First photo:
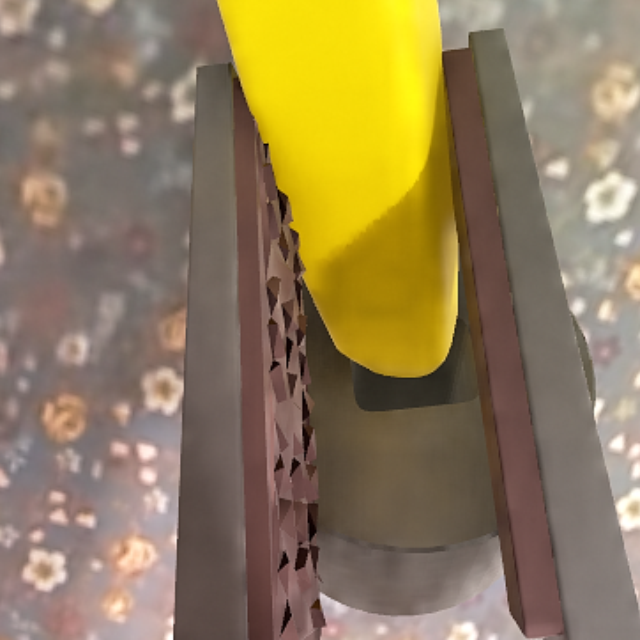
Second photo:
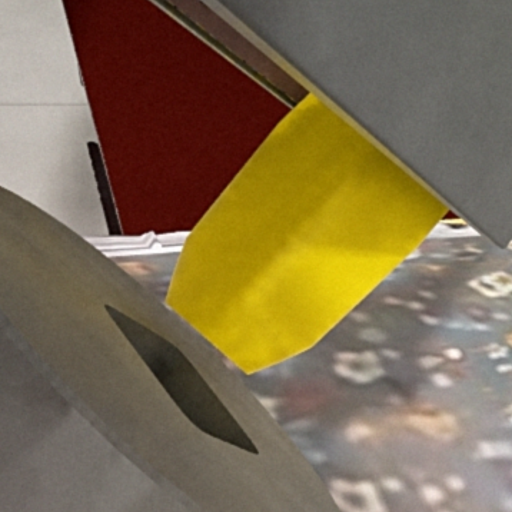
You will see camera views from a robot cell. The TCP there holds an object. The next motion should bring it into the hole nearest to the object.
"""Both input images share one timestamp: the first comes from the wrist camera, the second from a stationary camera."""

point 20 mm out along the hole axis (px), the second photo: (316, 261)
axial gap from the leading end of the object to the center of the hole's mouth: 5.0 mm
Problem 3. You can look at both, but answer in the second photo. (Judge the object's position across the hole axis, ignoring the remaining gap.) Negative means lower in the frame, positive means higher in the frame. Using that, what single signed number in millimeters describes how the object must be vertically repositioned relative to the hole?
-1.9 mm
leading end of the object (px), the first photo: (402, 349)
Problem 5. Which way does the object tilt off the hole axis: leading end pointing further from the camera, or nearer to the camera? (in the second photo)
nearer
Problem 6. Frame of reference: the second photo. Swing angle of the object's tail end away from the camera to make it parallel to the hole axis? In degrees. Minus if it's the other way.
-9
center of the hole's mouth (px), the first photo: (413, 361)
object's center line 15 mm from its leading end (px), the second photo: (295, 242)
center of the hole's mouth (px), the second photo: (185, 382)
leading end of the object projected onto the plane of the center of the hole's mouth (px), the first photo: (400, 365)
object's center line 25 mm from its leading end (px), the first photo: (380, 237)
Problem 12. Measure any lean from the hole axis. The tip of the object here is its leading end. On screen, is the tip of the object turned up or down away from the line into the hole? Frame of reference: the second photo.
down
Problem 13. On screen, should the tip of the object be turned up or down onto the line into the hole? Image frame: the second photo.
up
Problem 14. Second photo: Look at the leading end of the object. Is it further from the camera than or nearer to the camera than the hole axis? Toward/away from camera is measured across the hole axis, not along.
further
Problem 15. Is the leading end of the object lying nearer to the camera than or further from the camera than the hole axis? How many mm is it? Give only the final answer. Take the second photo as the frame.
further, 0.9 mm
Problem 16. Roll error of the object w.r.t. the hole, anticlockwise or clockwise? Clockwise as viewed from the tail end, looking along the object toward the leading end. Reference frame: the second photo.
clockwise
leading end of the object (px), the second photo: (206, 338)
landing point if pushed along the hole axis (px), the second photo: (173, 368)
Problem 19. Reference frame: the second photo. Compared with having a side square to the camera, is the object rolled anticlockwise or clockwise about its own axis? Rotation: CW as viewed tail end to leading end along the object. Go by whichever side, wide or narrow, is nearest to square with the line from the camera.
anticlockwise
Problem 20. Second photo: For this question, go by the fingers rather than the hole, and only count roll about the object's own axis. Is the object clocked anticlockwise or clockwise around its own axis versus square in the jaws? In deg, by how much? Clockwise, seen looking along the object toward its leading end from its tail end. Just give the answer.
clockwise, 16 degrees
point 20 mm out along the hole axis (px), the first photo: (422, 289)
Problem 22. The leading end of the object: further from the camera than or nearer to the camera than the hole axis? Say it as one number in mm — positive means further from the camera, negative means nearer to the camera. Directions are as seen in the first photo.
-0.8
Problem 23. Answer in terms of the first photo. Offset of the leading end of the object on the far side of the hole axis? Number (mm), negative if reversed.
-0.8
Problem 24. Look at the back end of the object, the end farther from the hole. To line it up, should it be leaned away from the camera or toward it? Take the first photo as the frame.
Toward it
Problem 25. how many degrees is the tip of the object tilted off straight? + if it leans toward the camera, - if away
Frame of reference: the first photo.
+3°
